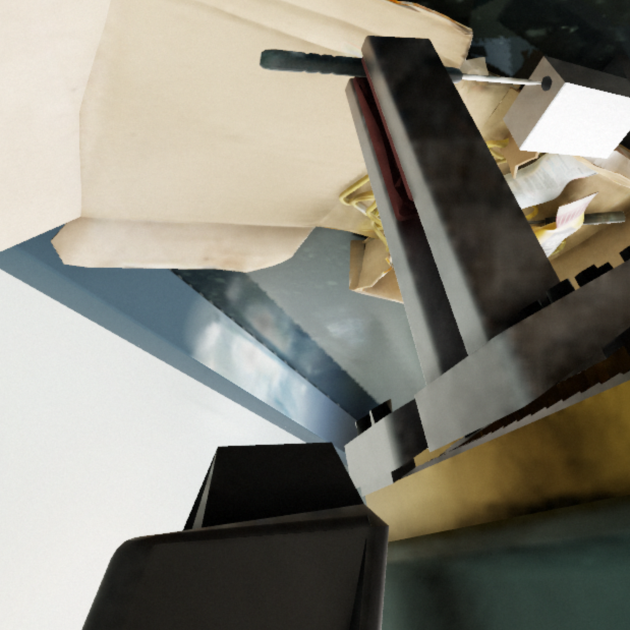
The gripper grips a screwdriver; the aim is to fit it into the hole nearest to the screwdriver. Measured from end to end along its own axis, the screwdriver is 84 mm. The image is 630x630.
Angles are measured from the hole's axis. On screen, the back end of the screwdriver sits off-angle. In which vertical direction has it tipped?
Down
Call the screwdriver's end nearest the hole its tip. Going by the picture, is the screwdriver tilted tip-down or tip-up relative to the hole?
tip-up
